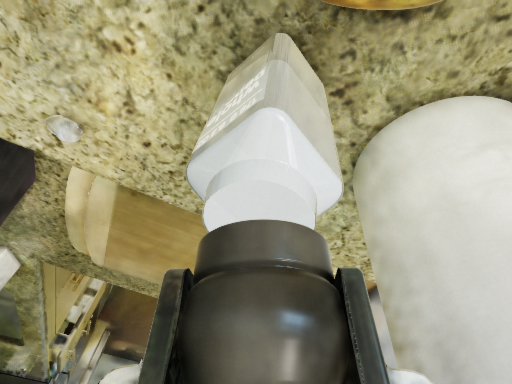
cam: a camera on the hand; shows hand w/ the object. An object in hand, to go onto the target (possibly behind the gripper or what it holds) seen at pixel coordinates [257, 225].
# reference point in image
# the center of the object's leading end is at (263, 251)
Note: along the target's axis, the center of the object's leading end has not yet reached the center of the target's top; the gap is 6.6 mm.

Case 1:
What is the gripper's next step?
Tilt the object's tail end 6 degrees left and 12 degrees closer to the camera, pivoting on its leading end. Move the object 0.0029 m left and 0.0067 m closer to the camera. Then guide it straight on.
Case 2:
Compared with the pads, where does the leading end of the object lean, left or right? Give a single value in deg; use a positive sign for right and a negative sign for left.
-1
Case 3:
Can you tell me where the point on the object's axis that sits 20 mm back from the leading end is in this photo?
(263, 308)
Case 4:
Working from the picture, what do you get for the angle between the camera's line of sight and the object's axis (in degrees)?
66
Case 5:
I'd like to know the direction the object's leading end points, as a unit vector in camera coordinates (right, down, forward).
[0.00, -0.81, 0.59]
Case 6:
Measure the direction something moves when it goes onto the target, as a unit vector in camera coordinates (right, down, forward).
[0.09, -0.66, 0.75]
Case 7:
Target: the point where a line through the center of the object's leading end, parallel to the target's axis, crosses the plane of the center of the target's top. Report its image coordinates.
(264, 237)
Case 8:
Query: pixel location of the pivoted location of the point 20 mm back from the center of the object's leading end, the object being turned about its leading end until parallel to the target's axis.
(258, 303)
